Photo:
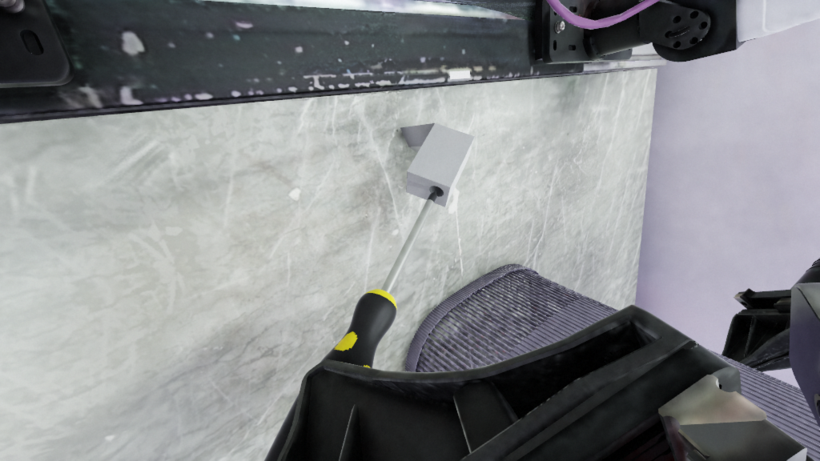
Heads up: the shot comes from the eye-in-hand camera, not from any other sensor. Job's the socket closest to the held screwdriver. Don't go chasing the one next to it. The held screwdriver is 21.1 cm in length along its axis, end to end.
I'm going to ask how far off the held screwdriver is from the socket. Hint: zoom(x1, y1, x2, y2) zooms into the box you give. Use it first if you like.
zoom(390, 140, 490, 240)
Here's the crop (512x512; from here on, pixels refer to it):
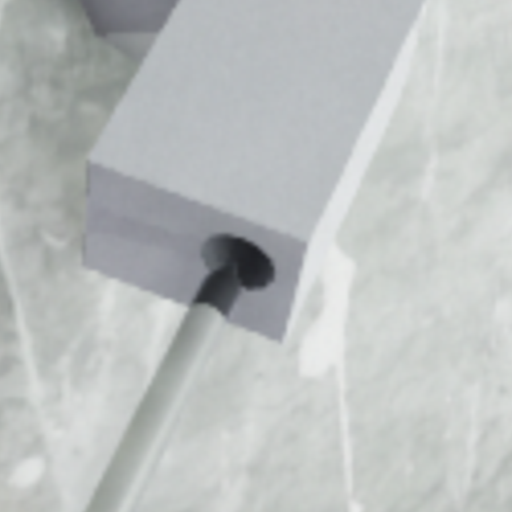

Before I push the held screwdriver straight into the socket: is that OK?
Not yet. Swing the held screwdriver's rear end 15.0° to the far side, pivoting on its leading end. Then push it straight in.
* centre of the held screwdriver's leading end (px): (232, 265)
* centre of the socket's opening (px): (237, 262)
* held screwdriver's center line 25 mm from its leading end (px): (182, 367)
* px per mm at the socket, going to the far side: 4.0
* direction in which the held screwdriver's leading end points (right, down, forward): [0.33, -0.65, 0.68]

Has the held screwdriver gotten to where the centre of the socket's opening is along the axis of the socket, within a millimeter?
yes
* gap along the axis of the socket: 0.8 mm
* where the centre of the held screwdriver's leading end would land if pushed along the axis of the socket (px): (234, 260)
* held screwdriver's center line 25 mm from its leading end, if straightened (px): (168, 393)
